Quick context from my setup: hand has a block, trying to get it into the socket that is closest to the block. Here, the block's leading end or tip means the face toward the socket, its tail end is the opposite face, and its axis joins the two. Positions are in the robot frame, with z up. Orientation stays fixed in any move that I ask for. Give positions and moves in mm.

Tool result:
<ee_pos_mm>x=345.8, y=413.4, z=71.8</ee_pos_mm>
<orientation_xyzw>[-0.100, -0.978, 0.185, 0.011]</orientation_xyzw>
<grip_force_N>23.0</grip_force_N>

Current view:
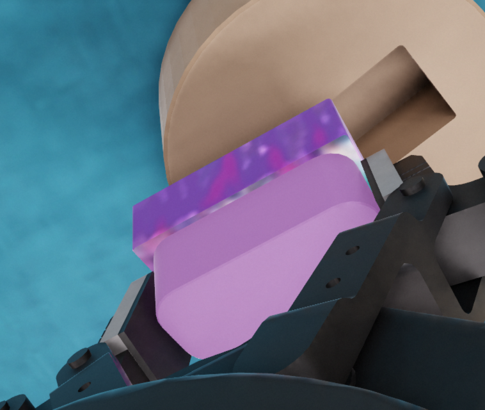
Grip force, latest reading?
23.0 N

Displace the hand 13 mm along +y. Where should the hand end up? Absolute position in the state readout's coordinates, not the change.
x=345.8, y=426.4, z=71.8
